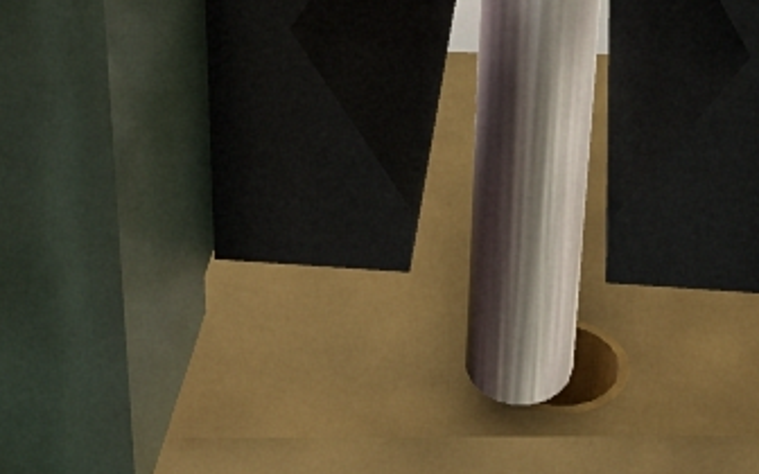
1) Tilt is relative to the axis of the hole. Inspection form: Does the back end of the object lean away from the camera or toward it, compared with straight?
The back end leans 5° toward the camera.
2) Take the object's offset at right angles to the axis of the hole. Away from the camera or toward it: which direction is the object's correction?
Away from the camera.
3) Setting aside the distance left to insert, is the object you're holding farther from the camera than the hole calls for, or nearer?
Nearer
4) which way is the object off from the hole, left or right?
left
